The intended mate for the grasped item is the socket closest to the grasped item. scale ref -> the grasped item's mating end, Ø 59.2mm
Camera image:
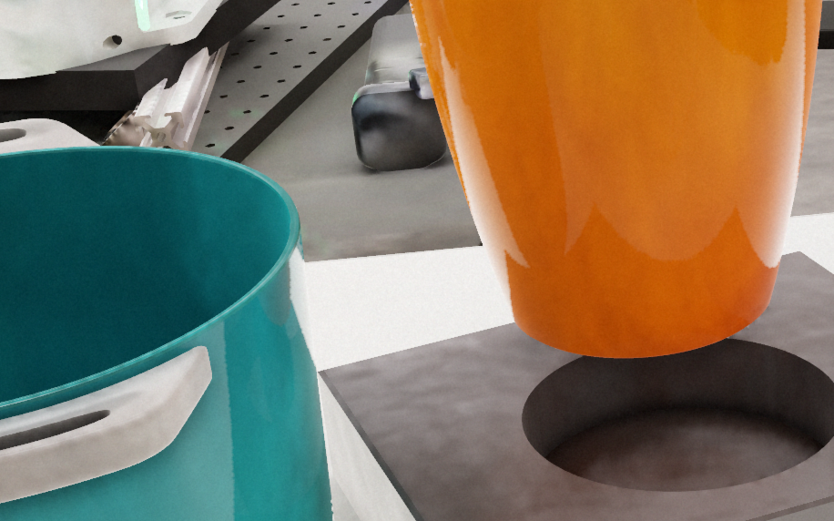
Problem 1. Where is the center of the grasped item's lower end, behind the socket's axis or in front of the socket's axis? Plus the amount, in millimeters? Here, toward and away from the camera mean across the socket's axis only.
Behind, 20.0 mm
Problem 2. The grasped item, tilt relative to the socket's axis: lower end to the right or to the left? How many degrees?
Right, 1°
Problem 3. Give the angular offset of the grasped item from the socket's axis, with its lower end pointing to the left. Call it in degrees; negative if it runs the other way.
-1
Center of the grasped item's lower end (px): (639, 300)
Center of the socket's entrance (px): (680, 407)
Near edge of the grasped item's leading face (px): (642, 361)
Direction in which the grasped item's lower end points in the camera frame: [0.13, 0.90, 0.42]
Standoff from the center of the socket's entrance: 13.6 mm
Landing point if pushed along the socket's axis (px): (643, 361)
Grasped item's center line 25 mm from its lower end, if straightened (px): (632, 184)
